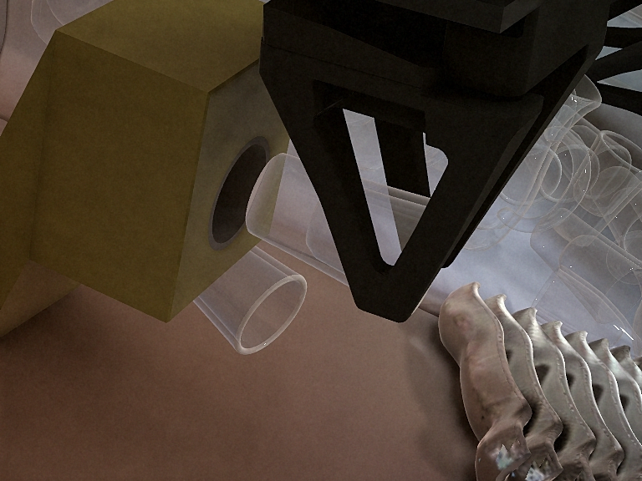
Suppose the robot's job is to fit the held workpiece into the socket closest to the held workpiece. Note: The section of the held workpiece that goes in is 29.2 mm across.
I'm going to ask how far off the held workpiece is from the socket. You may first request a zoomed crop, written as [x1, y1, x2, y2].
[140, 10, 450, 320]
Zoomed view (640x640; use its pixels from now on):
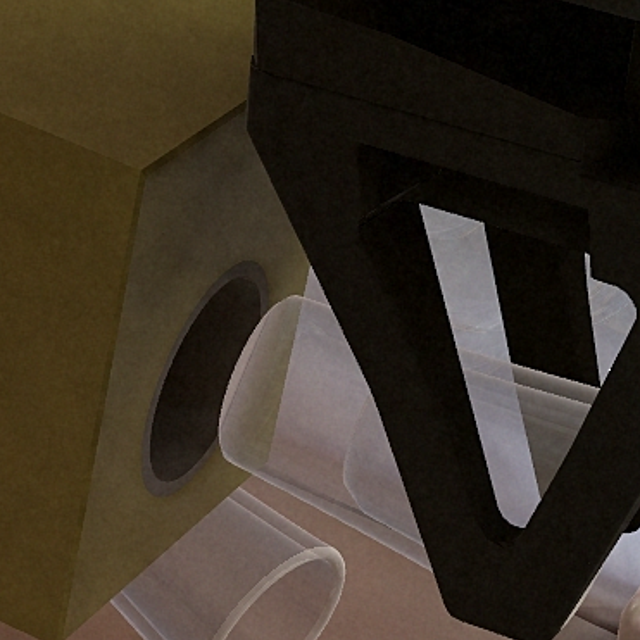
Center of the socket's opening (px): (206, 379)
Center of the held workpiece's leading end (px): (258, 376)
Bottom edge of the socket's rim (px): (162, 481)
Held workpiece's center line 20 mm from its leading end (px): (389, 432)
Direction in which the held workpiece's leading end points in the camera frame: [-0.89, -0.38, 0.25]
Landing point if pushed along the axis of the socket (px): (216, 358)
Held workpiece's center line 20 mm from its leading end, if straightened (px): (388, 432)
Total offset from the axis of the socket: 3.2 mm
